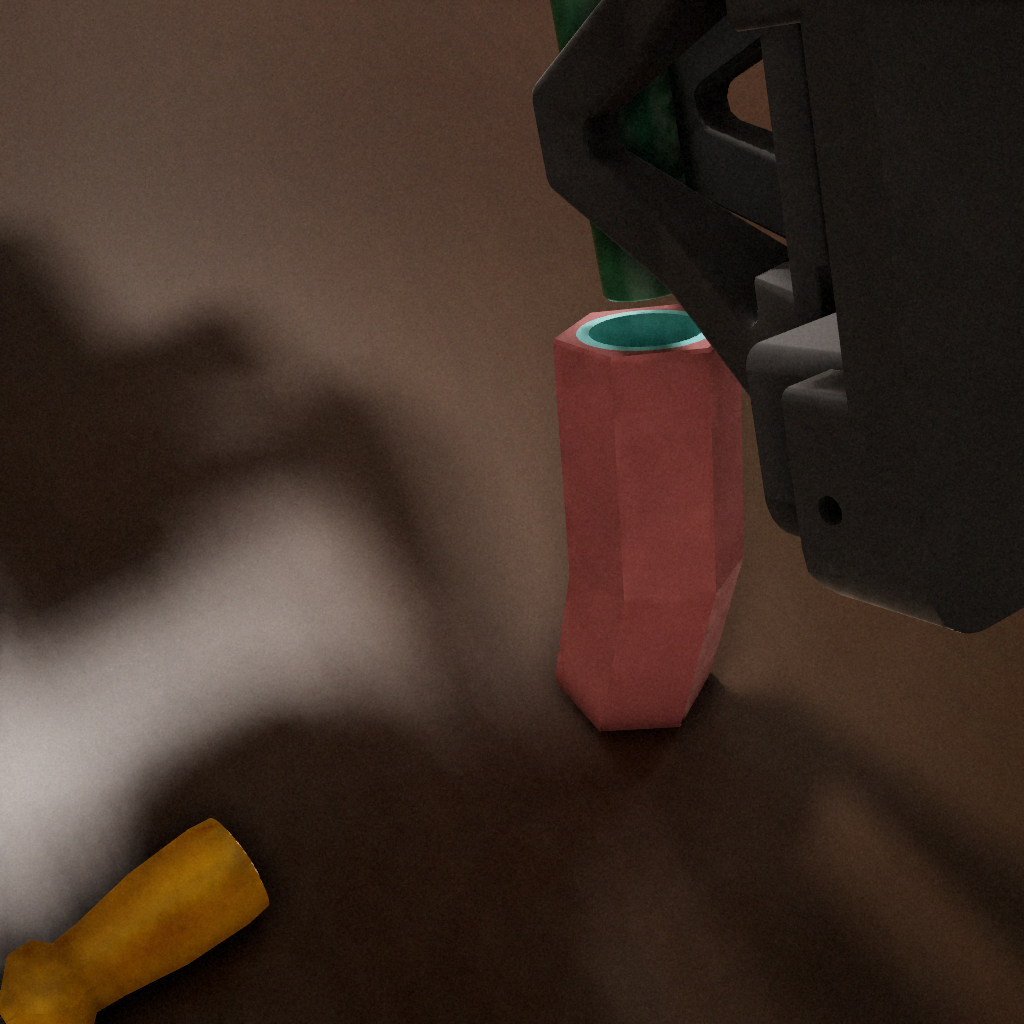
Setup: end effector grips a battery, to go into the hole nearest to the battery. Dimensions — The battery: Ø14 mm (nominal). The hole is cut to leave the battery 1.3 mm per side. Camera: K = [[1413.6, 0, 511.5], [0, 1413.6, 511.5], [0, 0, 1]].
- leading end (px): (652, 289)
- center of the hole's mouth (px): (646, 329)
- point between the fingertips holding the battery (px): (592, 124)
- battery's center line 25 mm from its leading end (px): (622, 112)
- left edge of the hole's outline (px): (588, 332)
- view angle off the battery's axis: 78.3°
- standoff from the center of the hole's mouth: 5.1 mm
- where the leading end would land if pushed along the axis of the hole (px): (653, 324)
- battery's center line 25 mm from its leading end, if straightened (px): (644, 111)
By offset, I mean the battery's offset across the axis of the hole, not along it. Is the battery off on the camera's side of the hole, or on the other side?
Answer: the other side
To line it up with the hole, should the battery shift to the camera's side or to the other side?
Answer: the camera's side
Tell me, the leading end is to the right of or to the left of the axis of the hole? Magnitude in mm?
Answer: right, 1.1 mm
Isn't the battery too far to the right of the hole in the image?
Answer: Yes
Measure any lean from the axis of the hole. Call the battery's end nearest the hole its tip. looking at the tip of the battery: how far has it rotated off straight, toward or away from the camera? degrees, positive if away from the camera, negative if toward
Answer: -3.2°
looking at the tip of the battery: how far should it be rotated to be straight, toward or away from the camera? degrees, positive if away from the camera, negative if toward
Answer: +3.2°
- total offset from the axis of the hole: 2.6 mm
